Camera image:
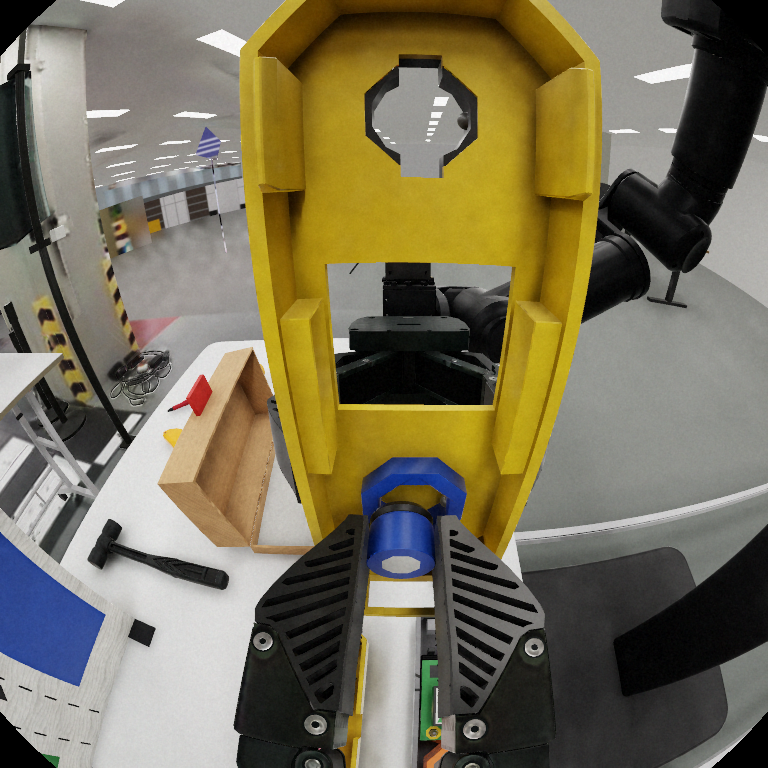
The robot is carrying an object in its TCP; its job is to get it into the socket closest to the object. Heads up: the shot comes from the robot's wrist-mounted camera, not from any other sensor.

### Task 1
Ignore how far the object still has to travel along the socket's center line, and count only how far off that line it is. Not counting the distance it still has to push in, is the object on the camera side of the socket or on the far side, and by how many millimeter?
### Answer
On the far side, 2.2 mm.

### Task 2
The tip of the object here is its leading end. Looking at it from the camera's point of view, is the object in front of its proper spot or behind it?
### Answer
behind

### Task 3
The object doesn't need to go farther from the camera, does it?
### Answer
No, it doesn't.

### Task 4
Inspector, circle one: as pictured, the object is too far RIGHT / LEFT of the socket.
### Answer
Left

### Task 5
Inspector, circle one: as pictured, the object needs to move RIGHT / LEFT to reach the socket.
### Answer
Right
